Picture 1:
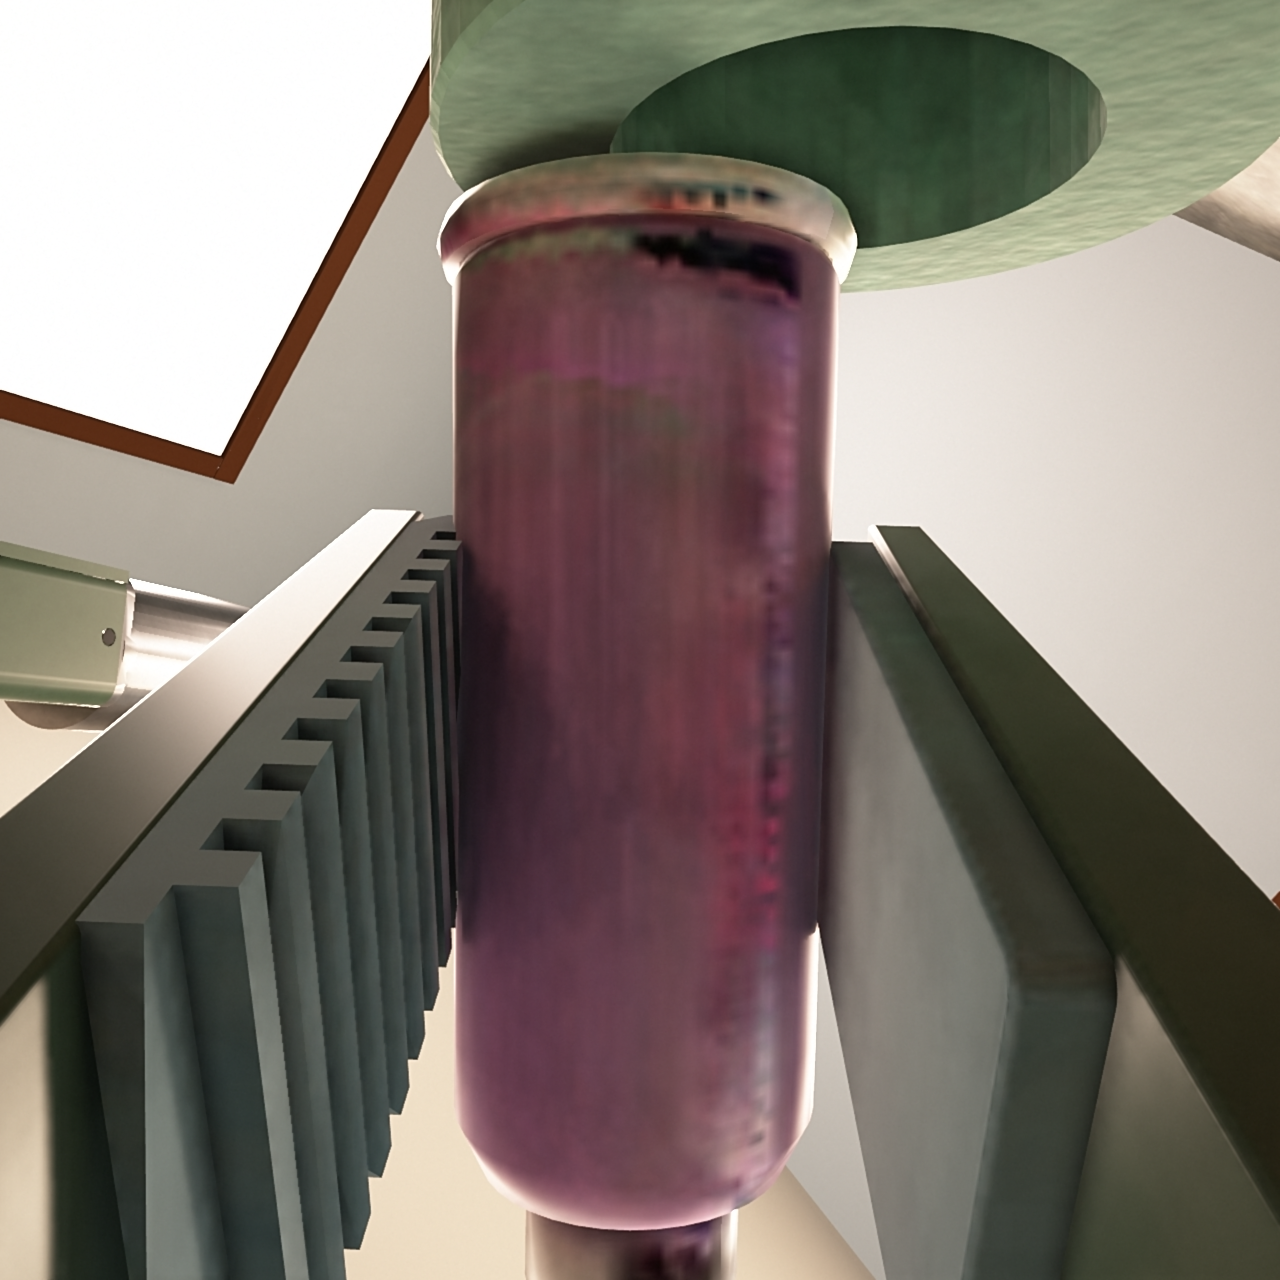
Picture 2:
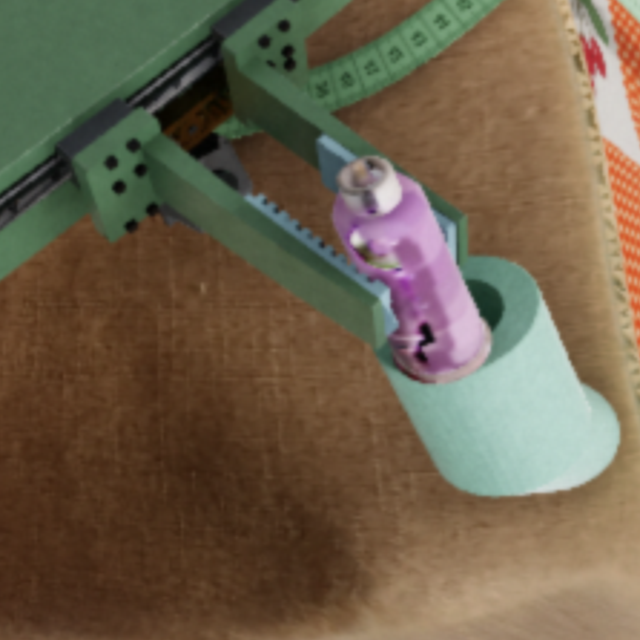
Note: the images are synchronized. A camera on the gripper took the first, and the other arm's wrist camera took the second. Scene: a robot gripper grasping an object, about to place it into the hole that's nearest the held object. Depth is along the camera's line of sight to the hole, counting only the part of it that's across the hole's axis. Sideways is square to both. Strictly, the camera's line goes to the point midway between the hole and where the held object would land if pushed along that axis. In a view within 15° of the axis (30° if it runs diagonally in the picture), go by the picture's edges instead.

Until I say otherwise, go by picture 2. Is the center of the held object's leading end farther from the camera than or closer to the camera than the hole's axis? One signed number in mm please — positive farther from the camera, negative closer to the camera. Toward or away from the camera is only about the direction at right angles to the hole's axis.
-13

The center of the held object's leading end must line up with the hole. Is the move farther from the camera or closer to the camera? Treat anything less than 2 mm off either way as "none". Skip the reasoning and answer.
farther

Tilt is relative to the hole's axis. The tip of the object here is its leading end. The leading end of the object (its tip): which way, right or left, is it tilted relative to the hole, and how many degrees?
Left, 1.8°

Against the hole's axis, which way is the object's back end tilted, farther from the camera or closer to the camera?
closer

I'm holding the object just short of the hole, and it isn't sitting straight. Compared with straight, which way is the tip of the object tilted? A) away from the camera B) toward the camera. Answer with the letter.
A
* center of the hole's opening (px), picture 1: (848, 162)
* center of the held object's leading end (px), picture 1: (646, 233)
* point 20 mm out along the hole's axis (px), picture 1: (848, 496)
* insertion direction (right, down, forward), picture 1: [0.00, -1.00, 0.02]
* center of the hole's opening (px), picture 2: (453, 314)
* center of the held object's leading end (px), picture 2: (443, 348)
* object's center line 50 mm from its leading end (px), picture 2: (391, 226)
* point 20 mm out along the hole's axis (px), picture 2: (431, 267)
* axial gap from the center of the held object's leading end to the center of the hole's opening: 1 mm
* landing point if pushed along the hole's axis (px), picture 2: (444, 351)
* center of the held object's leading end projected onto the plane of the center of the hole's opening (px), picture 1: (646, 212)

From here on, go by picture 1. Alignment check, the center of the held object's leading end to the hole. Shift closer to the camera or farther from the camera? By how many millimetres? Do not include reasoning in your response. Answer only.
closer, 7 mm

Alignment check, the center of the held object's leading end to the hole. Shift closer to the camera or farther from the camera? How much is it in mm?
closer, 7 mm
